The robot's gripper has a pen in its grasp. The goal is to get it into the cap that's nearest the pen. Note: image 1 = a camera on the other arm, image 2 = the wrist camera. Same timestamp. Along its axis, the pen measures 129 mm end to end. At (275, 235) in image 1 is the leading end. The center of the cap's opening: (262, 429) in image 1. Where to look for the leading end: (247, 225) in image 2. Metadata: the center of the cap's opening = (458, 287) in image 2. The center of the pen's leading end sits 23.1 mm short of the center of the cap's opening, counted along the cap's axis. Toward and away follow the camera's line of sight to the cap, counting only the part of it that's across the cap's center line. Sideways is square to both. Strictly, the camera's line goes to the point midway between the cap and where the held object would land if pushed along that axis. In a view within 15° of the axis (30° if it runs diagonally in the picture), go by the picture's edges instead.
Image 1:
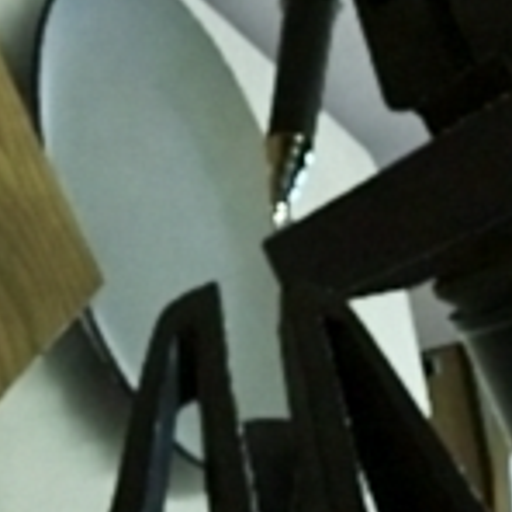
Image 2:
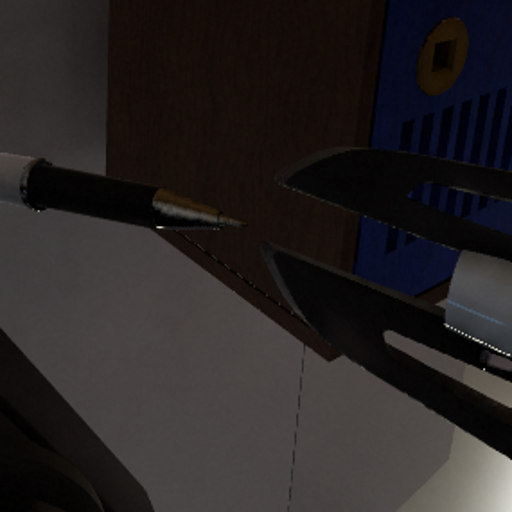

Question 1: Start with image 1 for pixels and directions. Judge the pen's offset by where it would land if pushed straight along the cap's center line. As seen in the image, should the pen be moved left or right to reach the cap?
Left
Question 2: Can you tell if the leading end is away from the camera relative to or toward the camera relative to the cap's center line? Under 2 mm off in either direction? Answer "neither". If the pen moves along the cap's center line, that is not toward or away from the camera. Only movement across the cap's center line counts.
Toward
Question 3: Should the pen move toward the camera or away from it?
away
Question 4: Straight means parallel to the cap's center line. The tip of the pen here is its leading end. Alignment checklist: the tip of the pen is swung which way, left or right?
left
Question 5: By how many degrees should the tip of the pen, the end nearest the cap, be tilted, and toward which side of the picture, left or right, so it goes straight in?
12° to the right
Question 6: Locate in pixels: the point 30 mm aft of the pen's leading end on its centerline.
(305, 41)
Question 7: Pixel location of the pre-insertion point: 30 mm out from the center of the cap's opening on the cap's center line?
(248, 202)
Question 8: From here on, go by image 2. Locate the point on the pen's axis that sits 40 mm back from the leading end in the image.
(25, 181)
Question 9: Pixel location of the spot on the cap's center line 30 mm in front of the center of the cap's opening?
(193, 184)
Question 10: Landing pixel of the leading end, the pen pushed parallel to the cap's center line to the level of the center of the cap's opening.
(458, 313)
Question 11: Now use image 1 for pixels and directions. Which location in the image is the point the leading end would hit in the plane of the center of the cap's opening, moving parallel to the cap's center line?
(288, 418)
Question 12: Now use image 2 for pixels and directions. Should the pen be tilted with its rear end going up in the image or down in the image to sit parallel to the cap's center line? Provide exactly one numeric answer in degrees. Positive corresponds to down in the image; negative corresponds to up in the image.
-12
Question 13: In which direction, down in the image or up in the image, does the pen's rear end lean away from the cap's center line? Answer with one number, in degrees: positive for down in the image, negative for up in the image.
12
